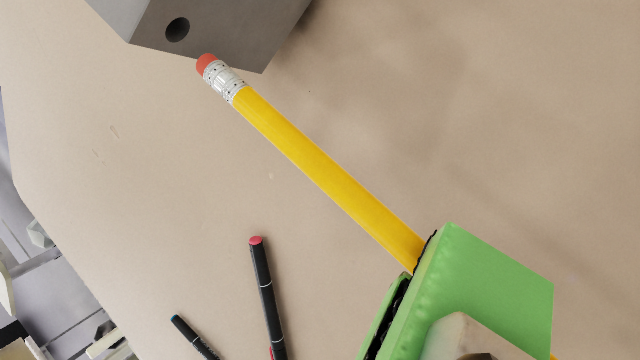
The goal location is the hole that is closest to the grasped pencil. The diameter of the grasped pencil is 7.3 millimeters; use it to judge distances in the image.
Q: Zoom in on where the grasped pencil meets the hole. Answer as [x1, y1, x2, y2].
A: [120, 0, 300, 180]
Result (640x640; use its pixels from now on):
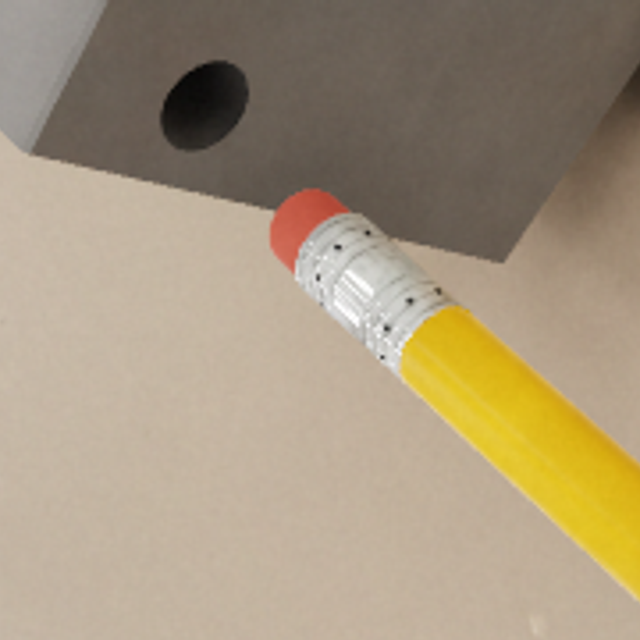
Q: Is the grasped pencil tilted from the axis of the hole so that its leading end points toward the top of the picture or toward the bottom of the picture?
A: Down
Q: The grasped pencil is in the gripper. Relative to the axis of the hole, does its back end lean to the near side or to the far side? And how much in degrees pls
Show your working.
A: If it were straight, the grasped pencil would be seen about 56° from end-on
It's seen about 49° from end-on
Its back end leans 56 - 49 = 7° to the near side, so its leading end points to the far side
So: 7° to the near side
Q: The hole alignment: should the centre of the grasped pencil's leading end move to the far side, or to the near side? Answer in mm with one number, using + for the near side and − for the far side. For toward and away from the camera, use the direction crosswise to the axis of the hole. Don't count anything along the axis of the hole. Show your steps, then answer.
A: Leading end at [300, 223], hole at [205, 107]
Gap along the axis ≈ 16.0 mm
Pushed straight in, it lands at [170, 97]
Its miss has a component of 32.6 px to the near side
Scale that way ≈ 8.92 px/mm
Offset = 32.6 / 8.92 = 3.7 mm
So: -3.7
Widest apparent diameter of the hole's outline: 102 px
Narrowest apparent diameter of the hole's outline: 73 px
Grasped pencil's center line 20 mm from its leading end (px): [465, 374]
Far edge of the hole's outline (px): [230, 131]
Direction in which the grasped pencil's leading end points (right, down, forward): [-0.70, -0.65, 0.30]
